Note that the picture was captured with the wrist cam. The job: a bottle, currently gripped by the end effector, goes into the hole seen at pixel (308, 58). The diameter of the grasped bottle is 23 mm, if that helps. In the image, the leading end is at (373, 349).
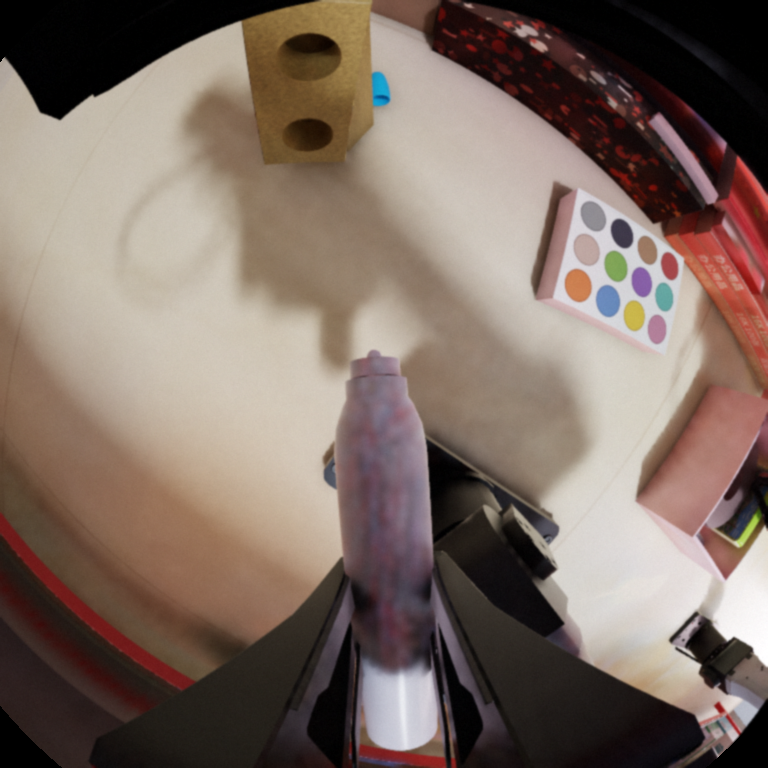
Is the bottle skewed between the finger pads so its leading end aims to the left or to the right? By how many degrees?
0°
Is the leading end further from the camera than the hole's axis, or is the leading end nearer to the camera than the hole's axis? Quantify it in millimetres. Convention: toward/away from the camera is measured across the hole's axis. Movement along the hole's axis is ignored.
Nearer, 4 mm
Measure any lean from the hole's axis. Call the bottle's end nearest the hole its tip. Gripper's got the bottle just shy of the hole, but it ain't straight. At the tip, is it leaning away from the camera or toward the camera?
Away
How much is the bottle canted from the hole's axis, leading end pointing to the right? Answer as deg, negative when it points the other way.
+1
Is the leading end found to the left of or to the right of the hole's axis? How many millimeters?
Right, 18 mm
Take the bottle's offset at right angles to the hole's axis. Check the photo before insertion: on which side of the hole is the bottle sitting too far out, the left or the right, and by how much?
The right, 18 mm
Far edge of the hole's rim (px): (309, 81)
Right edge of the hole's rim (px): (341, 56)
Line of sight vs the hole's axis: 33°
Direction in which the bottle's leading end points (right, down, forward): [-0.07, -0.99, 0.13]
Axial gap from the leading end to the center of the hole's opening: 127 mm
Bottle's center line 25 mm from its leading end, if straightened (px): (381, 447)
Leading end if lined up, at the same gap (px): (303, 356)
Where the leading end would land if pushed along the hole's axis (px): (353, 49)
